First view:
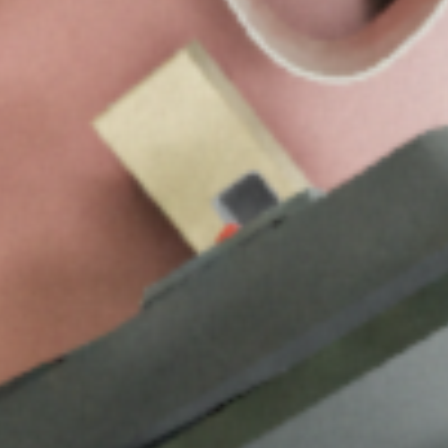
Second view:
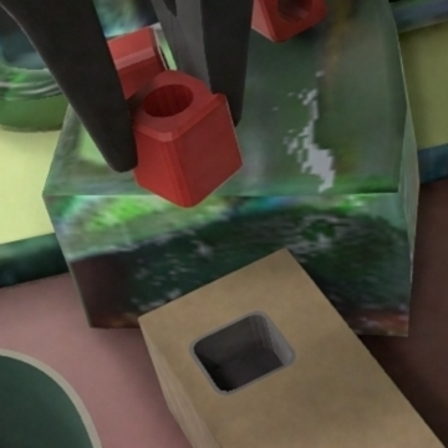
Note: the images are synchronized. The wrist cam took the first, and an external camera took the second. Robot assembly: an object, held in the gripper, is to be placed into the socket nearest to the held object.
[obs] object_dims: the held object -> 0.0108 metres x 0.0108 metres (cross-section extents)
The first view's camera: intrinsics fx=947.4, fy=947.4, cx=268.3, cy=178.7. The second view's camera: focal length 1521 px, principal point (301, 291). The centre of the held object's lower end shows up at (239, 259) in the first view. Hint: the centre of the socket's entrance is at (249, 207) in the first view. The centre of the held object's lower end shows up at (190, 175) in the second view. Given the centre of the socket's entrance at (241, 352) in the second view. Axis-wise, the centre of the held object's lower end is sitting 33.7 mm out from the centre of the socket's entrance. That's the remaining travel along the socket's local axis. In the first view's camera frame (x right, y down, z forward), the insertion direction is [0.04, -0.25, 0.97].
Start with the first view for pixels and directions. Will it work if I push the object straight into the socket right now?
Not yet. Turn the object 21 deg clockwise, as seen from its back end. Then guide it straight in.
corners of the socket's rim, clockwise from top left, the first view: (211, 202), (254, 169), (288, 212), (245, 244)
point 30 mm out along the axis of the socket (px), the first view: (239, 254)
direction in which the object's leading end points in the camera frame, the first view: [0.02, -0.25, 0.97]
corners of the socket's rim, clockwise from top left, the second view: (188, 345), (260, 310), (295, 359), (222, 395)
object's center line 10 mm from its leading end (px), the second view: (171, 113)
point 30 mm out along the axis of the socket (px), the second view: (198, 195)
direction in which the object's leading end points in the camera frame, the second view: [0.17, 0.69, 0.70]
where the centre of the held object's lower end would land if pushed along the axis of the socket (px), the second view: (240, 353)
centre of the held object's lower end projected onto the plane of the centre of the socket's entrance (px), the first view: (250, 206)
